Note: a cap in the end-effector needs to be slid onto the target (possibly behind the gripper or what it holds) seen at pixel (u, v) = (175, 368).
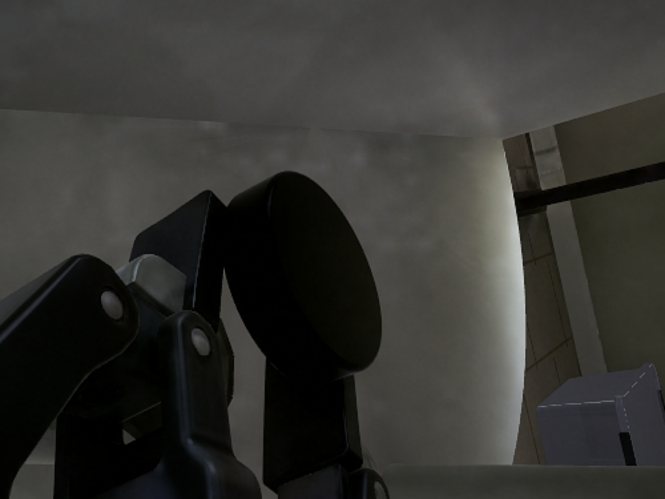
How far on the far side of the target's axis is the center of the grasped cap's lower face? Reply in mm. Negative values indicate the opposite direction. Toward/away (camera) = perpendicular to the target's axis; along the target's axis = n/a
10.4
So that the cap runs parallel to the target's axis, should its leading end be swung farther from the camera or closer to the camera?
farther
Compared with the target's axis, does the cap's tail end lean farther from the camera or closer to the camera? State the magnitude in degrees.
11° farther
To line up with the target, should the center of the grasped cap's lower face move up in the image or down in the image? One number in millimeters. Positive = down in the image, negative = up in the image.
14.3
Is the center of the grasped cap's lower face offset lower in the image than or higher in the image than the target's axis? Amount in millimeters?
14.3 mm higher
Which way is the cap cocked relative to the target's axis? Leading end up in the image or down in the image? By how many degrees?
11° down
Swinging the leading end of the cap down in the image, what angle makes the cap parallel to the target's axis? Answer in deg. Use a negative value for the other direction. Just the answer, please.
-11
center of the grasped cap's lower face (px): [285, 286]
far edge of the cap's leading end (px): [330, 286]
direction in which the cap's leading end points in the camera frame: [-0.81, 0.37, 0.46]
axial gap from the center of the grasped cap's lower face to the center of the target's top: 27.8 mm
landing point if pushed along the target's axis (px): [199, 303]
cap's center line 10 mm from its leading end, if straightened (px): [321, 279]
